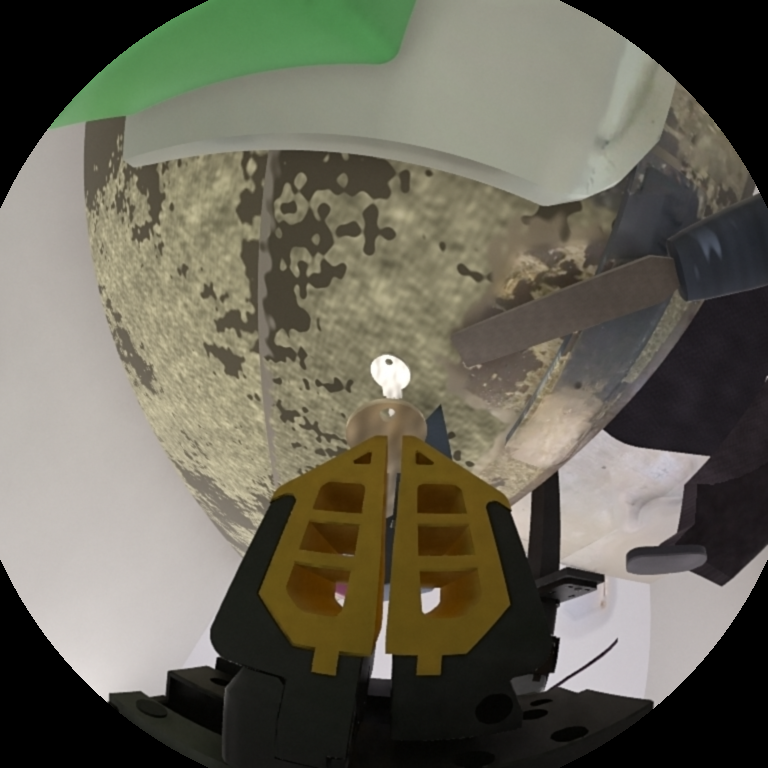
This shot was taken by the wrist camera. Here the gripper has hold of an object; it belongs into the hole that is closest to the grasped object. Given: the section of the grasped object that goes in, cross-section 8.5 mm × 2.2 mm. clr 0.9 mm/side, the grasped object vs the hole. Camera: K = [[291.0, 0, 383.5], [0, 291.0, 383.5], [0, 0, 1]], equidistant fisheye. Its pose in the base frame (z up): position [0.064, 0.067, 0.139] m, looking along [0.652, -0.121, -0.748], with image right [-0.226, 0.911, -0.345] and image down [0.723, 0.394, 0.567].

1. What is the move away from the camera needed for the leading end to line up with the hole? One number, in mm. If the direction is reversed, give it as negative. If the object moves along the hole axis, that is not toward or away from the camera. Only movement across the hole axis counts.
-2.6

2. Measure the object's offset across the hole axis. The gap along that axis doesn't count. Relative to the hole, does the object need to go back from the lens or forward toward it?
Forward toward the lens, 2.6 mm.

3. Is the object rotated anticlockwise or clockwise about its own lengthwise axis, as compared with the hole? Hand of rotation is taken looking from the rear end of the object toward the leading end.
anticlockwise

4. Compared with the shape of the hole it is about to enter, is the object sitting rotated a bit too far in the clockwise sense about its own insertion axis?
No

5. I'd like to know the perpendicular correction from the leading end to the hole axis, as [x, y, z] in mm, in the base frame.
[-1.9, 9.0, 0.7]

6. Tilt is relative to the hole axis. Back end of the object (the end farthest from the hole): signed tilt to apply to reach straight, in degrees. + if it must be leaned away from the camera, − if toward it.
-5.1°

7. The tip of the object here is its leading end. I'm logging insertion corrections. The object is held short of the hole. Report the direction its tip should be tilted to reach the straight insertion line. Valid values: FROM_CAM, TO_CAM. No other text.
FROM_CAM

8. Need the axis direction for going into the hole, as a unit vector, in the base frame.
[0.98, 0.21, 0.00]

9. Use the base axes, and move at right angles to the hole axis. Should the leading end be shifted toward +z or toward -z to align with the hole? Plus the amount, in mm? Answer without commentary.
+z, 0.7 mm

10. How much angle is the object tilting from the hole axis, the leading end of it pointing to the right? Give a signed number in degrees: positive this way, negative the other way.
1.5

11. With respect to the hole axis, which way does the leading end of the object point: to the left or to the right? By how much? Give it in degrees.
right, 1.5°

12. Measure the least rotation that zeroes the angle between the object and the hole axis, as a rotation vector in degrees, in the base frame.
[-1, 5, -2]
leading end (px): [383, 516]
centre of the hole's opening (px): [402, 526]
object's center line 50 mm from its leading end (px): [386, 430]
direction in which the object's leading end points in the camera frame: [-0.02, 0.84, 0.54]
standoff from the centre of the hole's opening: 2.1 mm
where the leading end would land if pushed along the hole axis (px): [383, 518]
